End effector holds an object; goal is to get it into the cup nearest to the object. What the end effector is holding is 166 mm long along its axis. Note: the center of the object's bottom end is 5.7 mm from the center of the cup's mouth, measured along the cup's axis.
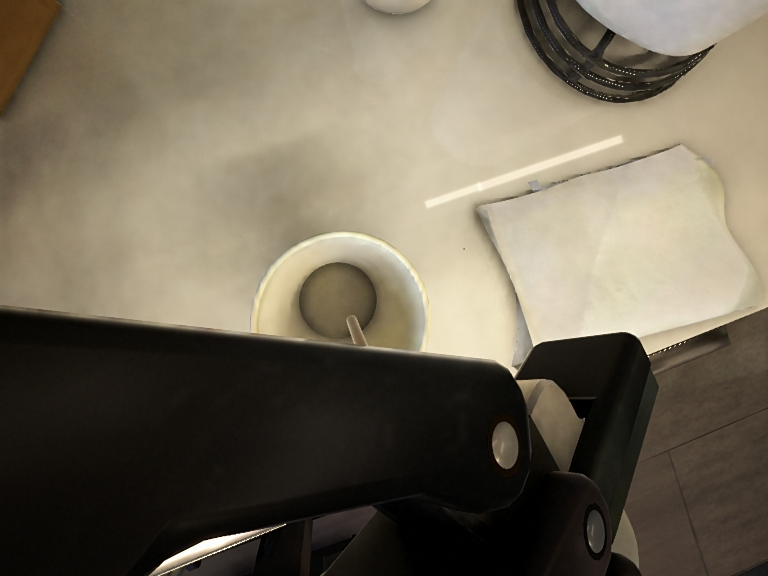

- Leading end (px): (351, 319)
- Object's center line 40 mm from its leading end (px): (360, 343)
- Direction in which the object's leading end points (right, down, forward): [-0.16, -0.17, 0.97]
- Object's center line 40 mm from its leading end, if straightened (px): (356, 331)
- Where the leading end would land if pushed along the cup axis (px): (350, 317)
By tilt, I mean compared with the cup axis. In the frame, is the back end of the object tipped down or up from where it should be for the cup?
down
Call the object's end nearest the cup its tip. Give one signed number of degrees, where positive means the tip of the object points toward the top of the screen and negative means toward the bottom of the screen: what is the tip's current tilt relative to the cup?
6.7
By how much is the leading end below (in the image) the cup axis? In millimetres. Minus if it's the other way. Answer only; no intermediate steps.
-1.5
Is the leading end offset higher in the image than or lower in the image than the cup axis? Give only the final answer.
Higher
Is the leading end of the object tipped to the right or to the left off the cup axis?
Left
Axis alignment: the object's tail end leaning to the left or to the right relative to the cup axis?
Right
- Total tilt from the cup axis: 7.1°
